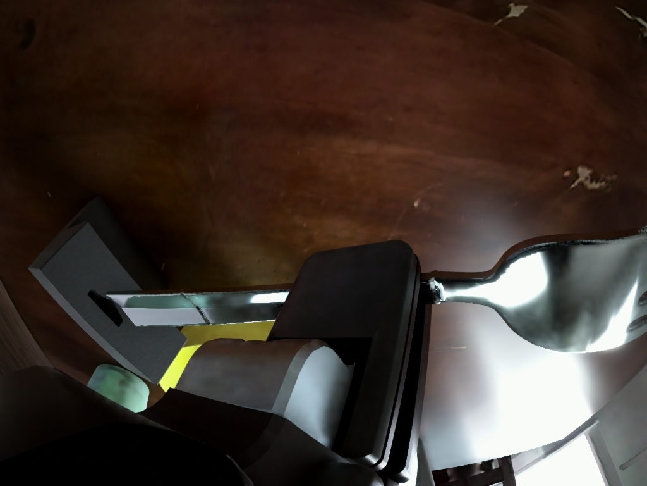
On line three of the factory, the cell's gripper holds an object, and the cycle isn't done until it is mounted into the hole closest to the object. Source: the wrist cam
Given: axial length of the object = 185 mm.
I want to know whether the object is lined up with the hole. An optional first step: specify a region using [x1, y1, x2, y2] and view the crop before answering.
[60, 210, 260, 410]
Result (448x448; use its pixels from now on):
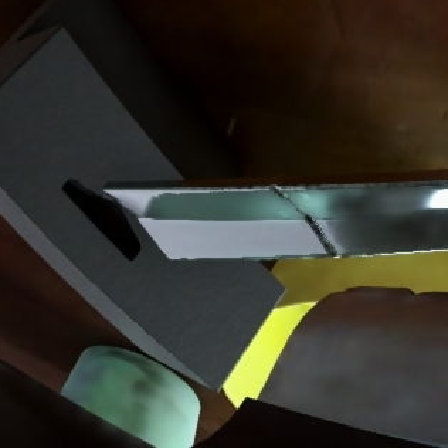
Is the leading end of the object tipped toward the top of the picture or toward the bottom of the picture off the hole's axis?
down
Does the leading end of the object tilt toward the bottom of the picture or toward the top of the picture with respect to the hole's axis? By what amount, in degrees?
6° down
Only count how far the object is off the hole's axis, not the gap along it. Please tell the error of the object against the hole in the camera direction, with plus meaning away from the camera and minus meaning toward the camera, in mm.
-3 mm
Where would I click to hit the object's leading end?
[138, 219]
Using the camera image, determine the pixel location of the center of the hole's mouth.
[106, 214]
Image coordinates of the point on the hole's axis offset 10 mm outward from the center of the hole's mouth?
[124, 219]
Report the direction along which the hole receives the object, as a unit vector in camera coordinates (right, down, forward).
[-0.86, 0.06, 0.51]
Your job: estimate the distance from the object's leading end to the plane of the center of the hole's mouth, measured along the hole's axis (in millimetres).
24
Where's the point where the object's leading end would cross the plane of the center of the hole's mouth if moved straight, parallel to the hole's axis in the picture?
[93, 207]
